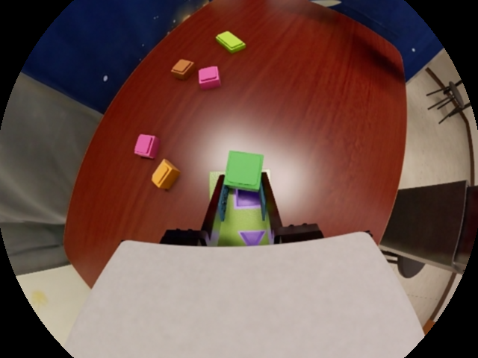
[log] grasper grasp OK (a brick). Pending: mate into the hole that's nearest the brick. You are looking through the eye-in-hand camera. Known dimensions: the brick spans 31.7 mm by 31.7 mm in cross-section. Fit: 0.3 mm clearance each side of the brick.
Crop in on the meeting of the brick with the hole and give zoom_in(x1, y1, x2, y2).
zoom_in(190, 110, 290, 210)
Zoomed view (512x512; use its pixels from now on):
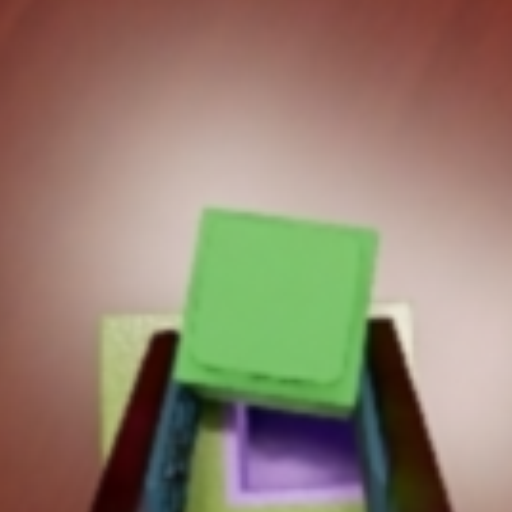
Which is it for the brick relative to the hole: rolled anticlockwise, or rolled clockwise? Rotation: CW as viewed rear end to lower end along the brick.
Clockwise
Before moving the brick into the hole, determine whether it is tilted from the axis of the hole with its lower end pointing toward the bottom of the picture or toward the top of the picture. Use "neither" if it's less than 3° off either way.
neither
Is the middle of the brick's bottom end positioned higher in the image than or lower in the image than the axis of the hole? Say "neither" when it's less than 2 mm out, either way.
Higher
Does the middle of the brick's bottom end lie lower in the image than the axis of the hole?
No
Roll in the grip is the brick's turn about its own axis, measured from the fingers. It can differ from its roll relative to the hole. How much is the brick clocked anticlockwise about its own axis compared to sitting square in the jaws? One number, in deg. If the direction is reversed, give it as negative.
-12
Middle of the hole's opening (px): (311, 415)
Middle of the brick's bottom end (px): (286, 337)
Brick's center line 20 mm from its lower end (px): (281, 321)
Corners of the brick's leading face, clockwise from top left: (226, 257), (368, 277), (348, 419), (202, 397)
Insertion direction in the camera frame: [0.08, 0.12, 0.99]
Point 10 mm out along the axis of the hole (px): (310, 413)
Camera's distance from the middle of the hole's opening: 18.6 cm
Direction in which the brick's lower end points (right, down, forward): [0.08, 0.13, 0.99]
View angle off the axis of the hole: 3°
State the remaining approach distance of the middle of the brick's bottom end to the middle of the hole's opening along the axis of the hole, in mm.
Unclear from nearly end-on: roughly 0 to 11 mm. A side view would settle it.
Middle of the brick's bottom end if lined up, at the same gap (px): (311, 415)
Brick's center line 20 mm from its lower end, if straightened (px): (282, 323)
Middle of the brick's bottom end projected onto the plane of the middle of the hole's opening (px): (286, 337)
